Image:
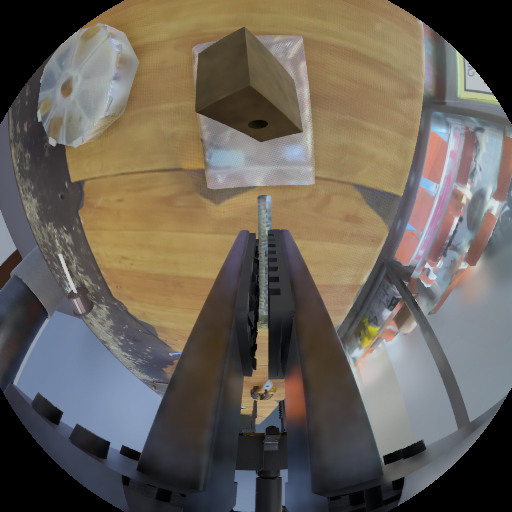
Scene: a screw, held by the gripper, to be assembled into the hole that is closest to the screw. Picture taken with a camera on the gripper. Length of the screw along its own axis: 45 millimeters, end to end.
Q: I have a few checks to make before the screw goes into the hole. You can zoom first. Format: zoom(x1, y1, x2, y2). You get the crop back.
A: zoom(170, 70, 420, 320)
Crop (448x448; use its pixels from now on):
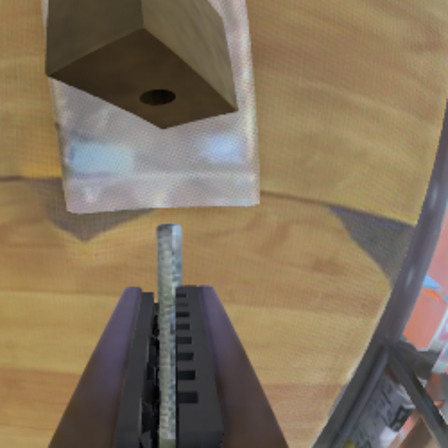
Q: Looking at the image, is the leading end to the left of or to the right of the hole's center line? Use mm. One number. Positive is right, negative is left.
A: 0.1
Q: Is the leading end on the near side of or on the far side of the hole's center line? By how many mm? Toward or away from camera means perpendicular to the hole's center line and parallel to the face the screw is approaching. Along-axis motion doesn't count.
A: far side, 0.2 mm
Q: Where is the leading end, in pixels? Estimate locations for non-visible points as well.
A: (168, 224)
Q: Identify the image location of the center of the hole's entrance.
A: (157, 97)
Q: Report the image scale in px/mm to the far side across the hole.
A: 2.2
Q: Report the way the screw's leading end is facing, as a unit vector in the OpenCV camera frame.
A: [-0.01, -0.99, -0.16]
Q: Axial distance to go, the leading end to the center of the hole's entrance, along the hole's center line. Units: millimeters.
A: 26.4 mm
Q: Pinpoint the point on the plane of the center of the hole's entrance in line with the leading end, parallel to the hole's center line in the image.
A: (158, 97)
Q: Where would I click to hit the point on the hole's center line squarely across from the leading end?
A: (168, 224)
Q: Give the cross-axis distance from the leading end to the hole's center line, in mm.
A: 0.2 mm
